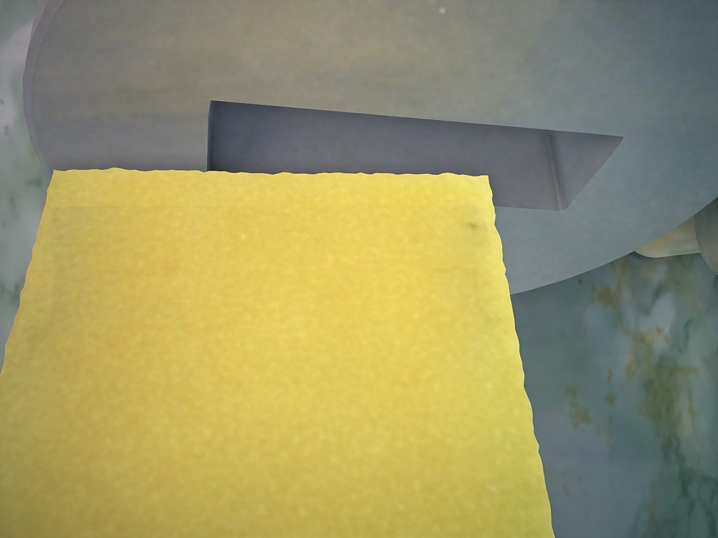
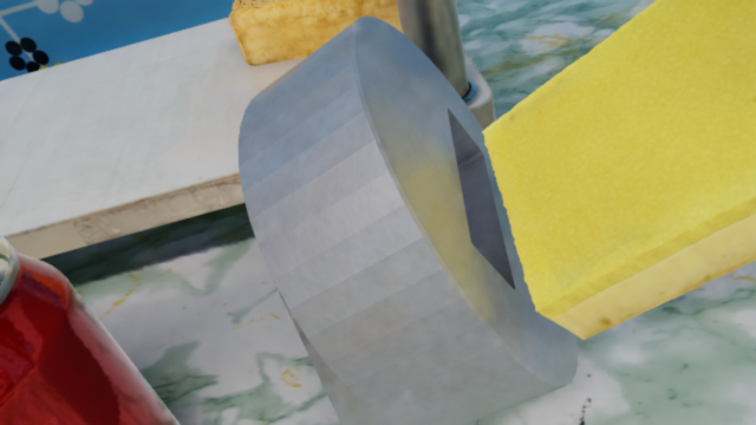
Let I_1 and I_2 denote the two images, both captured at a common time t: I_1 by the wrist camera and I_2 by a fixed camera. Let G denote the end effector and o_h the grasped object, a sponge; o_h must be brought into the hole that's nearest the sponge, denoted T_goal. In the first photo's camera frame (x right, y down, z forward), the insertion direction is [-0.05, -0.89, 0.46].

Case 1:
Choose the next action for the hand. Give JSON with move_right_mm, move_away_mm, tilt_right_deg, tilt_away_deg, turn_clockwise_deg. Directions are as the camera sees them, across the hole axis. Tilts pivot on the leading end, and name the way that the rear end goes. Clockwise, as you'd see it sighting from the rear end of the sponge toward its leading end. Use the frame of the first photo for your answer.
{"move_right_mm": 22.8, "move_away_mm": 2.4, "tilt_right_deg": 0, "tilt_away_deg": 7, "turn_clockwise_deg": 7}
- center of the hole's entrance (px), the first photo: (409, 162)
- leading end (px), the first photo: (276, 212)
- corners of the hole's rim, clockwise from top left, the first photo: (209, 99), (625, 136), (566, 211), (204, 186)
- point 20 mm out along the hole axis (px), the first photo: (418, 263)
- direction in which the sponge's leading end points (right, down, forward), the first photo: [-0.04, -0.82, 0.57]
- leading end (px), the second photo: (525, 226)
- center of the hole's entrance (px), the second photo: (477, 189)
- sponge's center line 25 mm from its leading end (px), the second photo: (604, 178)
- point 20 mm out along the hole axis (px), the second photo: (535, 157)
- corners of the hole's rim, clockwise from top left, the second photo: (446, 106), (482, 152), (516, 292), (470, 242)
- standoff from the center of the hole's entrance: 10.5 mm
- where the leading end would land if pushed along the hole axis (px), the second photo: (492, 243)
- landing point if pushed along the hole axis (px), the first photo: (276, 159)
